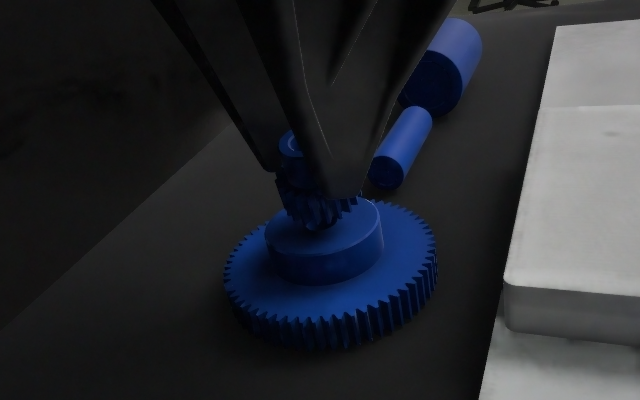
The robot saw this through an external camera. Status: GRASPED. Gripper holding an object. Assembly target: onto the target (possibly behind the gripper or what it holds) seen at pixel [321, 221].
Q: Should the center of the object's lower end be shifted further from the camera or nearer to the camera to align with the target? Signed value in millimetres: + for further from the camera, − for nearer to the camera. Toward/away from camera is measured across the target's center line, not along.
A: 0
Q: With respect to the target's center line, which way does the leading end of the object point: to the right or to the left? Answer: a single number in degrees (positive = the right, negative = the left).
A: +4
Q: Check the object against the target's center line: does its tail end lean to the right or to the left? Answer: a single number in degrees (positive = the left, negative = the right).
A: +4
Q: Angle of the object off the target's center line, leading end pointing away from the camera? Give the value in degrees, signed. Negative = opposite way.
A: +12
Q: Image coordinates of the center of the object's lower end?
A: (322, 197)
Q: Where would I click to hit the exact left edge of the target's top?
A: (263, 233)
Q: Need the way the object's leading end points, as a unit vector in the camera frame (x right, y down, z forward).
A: [0.22, 0.74, 0.64]
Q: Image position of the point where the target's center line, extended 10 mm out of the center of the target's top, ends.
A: (314, 191)
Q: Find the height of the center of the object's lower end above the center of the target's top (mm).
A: 7 mm
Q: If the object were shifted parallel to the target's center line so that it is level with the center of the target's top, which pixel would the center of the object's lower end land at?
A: (327, 220)
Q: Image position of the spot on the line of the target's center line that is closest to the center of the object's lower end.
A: (316, 199)
